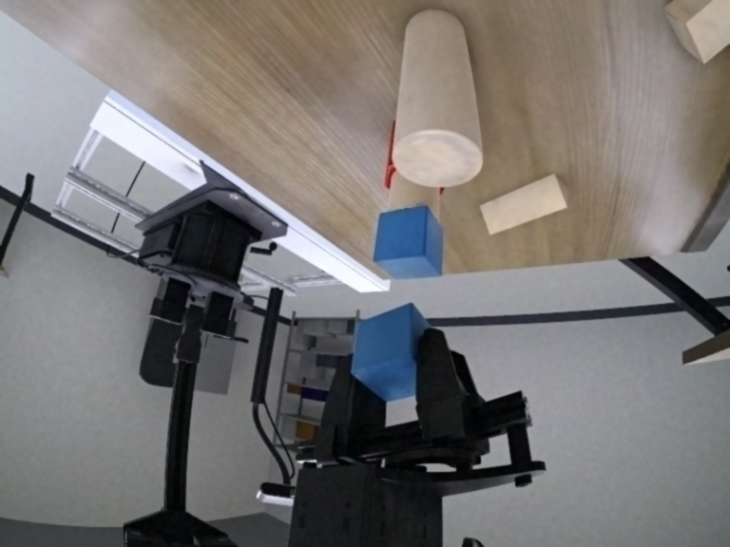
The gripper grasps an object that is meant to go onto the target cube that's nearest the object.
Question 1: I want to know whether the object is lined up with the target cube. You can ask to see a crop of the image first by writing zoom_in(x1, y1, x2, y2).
zoom_in(310, 190, 530, 410)
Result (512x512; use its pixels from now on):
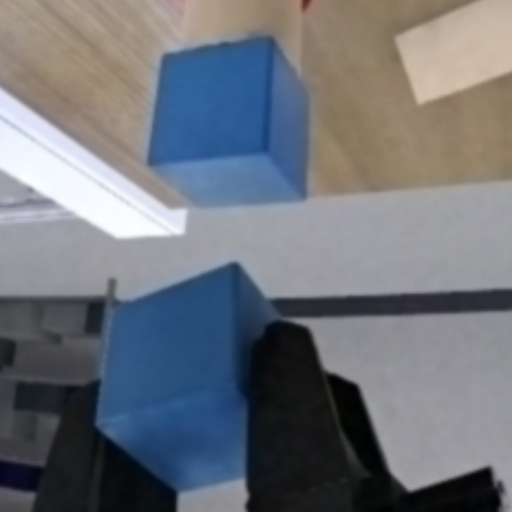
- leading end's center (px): (208, 327)
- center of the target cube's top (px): (229, 184)
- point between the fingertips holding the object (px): (208, 372)
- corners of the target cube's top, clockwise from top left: (143, 165), (267, 152), (308, 202), (198, 210)
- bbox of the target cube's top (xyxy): [143, 152, 308, 210]
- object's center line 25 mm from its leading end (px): (206, 430)
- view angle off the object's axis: 50 deg
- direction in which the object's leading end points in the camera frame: [0.08, -0.65, 0.76]
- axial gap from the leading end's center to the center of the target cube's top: 33.4 mm
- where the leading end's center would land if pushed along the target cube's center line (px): (222, 177)
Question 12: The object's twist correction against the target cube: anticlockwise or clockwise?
The twist correction is clockwise.
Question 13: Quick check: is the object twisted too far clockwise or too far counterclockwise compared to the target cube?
counterclockwise
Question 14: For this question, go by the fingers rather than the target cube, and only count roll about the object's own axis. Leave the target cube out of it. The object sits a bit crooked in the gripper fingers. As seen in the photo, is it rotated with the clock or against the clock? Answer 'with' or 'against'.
with
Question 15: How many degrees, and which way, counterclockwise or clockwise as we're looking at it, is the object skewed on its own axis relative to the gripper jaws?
3 degrees clockwise
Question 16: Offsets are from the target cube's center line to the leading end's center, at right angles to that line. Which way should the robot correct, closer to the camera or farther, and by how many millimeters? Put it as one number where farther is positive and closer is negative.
+4.1 mm
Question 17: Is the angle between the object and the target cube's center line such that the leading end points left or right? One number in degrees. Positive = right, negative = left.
-4
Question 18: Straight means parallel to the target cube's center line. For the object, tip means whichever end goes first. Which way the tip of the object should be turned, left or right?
It should be turned to the right.
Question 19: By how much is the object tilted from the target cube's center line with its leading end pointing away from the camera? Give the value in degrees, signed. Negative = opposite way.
29
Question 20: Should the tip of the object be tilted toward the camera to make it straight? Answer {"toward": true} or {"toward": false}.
{"toward": true}
